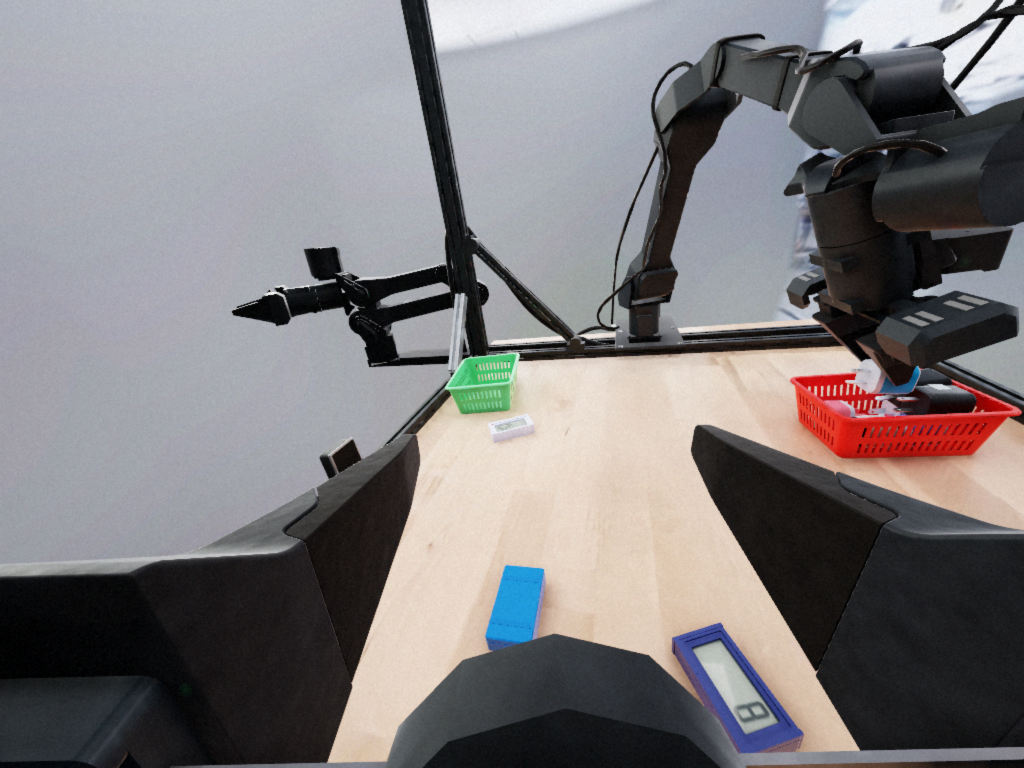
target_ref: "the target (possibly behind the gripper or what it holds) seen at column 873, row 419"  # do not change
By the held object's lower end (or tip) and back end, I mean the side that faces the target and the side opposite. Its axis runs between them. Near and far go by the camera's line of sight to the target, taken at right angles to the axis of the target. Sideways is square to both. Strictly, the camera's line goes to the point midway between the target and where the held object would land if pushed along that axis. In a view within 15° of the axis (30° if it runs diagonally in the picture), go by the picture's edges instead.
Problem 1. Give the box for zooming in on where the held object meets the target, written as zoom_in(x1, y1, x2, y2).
zoom_in(830, 350, 930, 450)
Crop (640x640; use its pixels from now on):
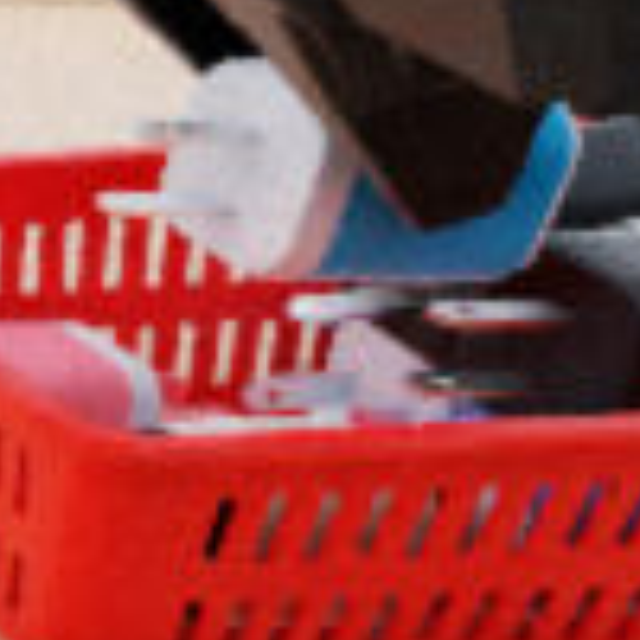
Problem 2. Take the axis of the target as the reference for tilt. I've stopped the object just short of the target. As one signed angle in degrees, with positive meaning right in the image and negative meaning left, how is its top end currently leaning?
3.0°
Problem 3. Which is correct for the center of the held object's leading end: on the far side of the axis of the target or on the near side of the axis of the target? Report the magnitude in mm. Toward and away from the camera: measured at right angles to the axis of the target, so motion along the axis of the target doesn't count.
Unclear from this view: probably between 5.0 mm to the near side and 6.0 mm to the far side. I'd look again from closer, or from another side.
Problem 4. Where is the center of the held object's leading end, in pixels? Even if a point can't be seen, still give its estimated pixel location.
(327, 258)
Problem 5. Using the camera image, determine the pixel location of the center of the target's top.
(276, 443)
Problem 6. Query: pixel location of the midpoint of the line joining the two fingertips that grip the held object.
(360, 174)
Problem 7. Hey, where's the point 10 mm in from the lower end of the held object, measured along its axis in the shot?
(347, 201)
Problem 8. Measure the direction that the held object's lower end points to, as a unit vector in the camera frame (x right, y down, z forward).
[0.10, 0.90, 0.42]
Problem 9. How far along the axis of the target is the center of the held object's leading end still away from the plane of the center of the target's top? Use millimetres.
33.4 mm
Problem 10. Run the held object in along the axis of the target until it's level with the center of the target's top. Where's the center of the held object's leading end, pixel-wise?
(277, 442)
